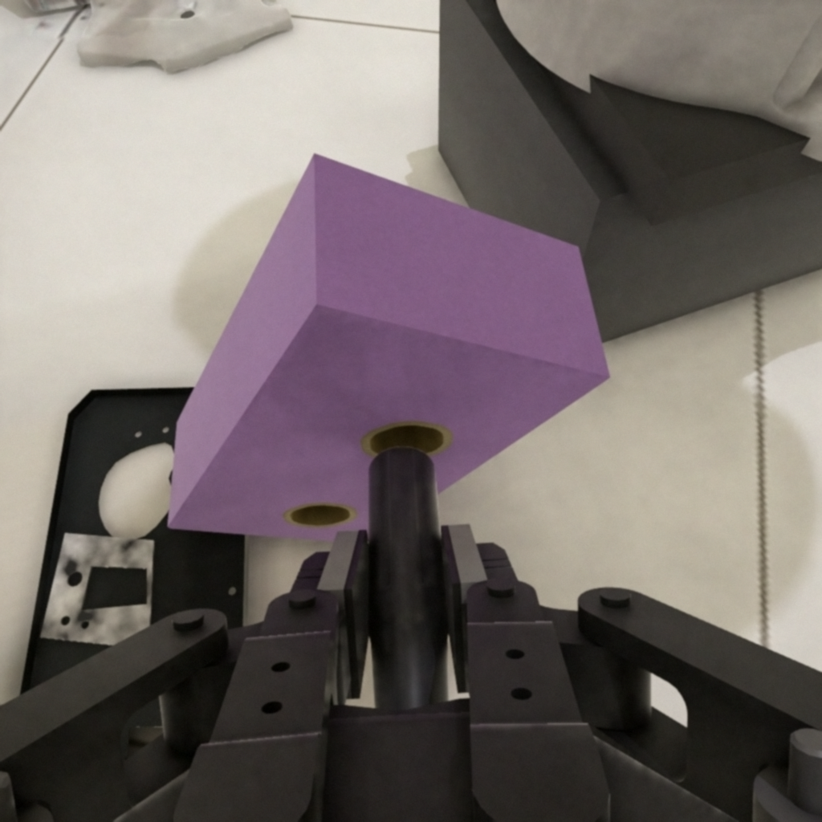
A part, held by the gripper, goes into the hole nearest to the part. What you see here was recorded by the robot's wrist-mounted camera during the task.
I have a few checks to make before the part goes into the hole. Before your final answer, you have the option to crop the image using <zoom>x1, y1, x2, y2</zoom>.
<zoom>120, 350, 540, 770</zoom>
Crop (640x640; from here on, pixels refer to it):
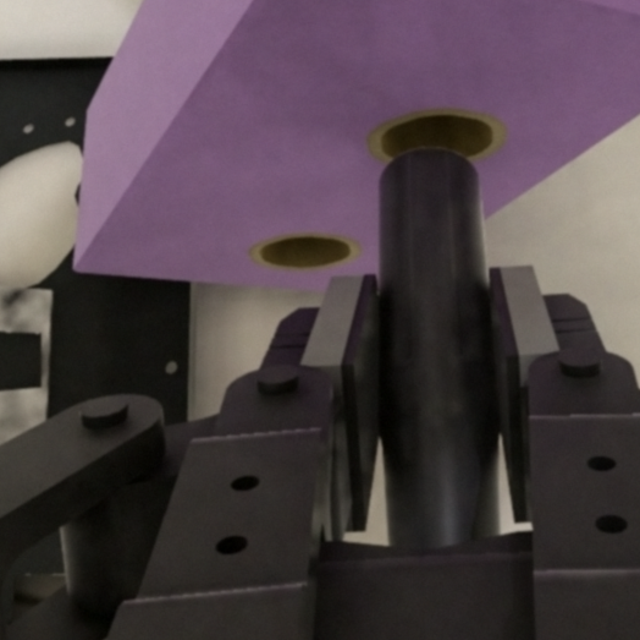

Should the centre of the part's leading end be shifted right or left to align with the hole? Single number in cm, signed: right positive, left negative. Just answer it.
0.19

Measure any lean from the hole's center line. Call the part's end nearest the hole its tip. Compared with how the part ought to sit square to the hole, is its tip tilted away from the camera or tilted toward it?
Away from the camera

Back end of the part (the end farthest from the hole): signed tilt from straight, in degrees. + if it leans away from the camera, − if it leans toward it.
-16°

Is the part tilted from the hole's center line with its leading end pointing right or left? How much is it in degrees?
Right, 1 degree
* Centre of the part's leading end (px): [428, 170]
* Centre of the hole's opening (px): [437, 140]
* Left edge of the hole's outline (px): [379, 145]
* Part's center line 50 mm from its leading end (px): [440, 441]
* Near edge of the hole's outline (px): [435, 115]
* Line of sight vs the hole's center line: 65 degrees
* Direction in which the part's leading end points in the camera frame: [-0.04, -0.73, 0.69]
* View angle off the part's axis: 51 degrees
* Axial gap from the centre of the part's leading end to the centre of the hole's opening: 0.56 cm
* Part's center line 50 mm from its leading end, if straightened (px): [451, 468]
